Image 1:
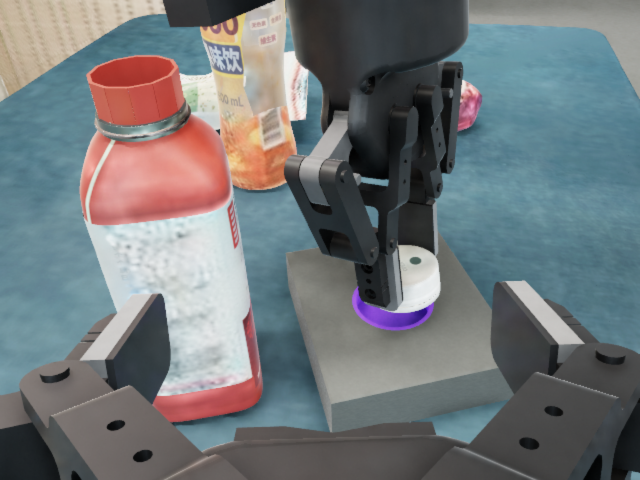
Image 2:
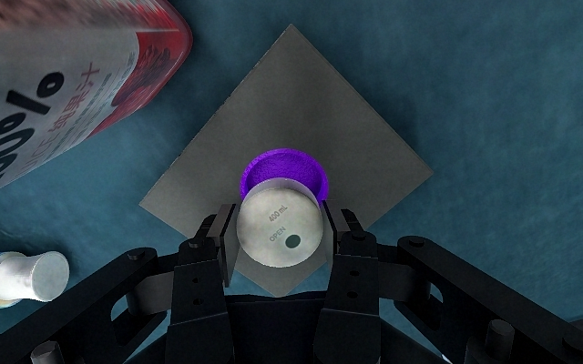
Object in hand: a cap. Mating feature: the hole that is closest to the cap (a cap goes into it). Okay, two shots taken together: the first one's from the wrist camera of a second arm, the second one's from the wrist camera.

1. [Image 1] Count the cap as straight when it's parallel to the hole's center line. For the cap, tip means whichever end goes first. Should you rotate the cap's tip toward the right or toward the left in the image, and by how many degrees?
Toward the left, 8°

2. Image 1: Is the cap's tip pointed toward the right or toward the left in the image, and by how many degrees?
Toward the right, 8°

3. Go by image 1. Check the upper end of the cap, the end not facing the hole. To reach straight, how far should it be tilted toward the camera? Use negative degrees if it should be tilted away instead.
4°

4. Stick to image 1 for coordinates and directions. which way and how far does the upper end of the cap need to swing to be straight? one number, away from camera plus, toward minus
-4°

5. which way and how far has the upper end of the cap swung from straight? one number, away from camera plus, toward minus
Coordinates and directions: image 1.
+4°

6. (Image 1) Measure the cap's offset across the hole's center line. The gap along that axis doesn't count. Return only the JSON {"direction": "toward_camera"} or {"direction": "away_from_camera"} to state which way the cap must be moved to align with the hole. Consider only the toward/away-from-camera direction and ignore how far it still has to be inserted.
{"direction": "away_from_camera"}

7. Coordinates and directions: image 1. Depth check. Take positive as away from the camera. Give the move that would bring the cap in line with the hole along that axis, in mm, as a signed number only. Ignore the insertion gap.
+5

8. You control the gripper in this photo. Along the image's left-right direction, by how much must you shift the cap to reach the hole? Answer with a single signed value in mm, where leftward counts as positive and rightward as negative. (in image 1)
+6 mm

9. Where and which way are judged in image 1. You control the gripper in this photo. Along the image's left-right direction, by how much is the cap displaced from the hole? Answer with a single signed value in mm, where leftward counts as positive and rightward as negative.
-6 mm

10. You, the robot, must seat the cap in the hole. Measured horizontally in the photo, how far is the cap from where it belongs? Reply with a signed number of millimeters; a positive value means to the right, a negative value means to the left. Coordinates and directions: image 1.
+6 mm
